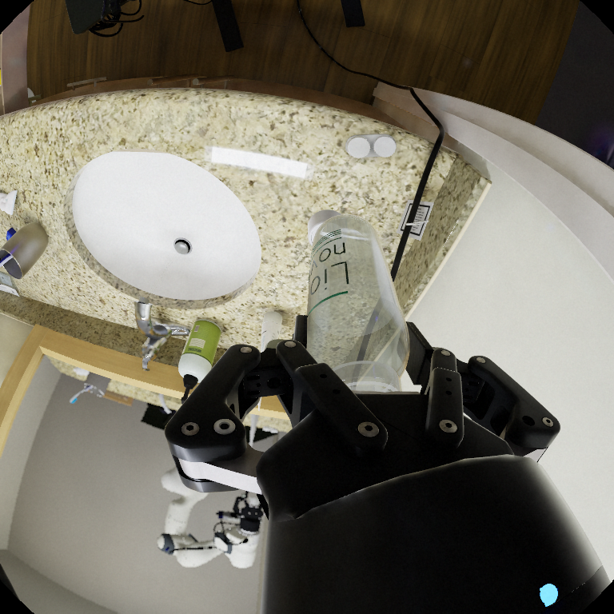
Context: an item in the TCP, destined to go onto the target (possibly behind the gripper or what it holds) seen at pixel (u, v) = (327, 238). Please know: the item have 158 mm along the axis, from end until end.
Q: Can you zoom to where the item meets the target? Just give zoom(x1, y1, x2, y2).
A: zoom(260, 190, 430, 360)
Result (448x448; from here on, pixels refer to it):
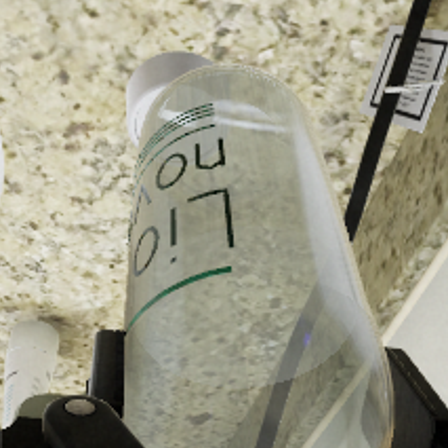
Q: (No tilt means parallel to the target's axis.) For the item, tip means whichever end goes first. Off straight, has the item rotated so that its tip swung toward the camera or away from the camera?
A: Away from the camera
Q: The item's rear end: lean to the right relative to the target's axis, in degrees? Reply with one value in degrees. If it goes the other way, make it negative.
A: 1
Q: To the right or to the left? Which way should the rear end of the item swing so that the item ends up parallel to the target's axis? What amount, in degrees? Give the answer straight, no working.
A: left, 1 deg
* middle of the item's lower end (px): x=226, y=137
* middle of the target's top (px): x=178, y=127
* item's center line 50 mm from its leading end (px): x=238, y=235
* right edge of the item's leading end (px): x=309, y=134
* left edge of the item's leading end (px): x=142, y=141
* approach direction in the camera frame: [0.05, -0.73, 0.69]
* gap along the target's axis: 5.8 mm
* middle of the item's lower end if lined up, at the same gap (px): x=178, y=137
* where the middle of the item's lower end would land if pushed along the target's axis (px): x=225, y=127
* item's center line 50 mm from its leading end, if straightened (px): x=235, y=239
